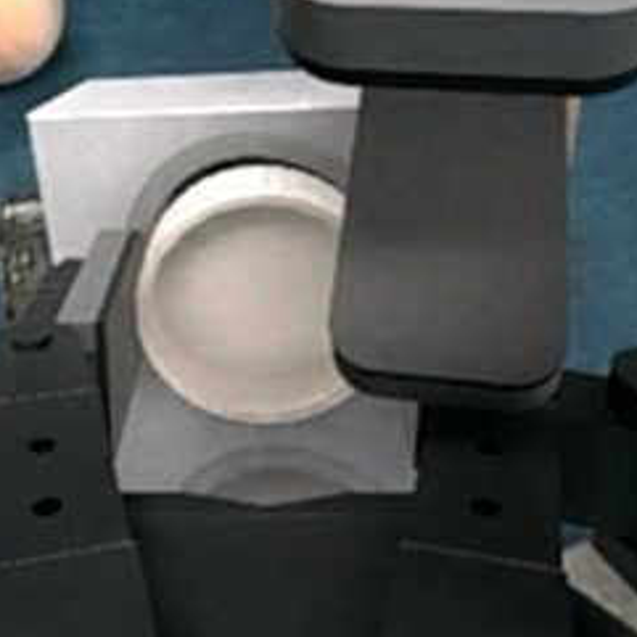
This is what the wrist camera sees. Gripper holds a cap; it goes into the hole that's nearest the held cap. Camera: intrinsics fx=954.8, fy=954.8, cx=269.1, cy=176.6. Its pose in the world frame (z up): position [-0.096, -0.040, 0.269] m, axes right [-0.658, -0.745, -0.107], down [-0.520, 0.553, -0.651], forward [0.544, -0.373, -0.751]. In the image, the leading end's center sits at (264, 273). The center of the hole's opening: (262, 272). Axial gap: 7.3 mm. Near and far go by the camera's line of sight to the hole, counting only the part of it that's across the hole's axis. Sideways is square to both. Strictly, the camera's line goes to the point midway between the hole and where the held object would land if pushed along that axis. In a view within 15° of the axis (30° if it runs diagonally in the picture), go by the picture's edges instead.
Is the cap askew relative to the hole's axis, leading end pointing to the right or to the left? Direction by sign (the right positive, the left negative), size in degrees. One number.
-11

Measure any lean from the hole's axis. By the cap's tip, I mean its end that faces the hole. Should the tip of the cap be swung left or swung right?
It should be swung right.

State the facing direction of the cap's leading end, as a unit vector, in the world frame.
[0.68, -0.53, -0.51]

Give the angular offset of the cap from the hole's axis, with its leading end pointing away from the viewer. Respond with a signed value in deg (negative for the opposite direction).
6

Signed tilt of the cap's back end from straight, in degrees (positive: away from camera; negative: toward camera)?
-6°

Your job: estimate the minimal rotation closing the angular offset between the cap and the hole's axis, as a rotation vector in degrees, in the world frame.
[-4, 5, -10]

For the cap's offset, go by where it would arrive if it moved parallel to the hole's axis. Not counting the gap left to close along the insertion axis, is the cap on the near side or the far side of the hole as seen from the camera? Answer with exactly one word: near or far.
near
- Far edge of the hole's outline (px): (212, 364)
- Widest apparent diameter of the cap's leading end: 234 px
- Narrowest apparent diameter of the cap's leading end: 210 px
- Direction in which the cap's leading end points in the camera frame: [0.01, -0.32, 0.95]
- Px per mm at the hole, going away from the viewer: 4.9
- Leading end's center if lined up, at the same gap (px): (252, 289)
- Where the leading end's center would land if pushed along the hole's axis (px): (273, 257)
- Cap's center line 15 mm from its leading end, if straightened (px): (243, 311)
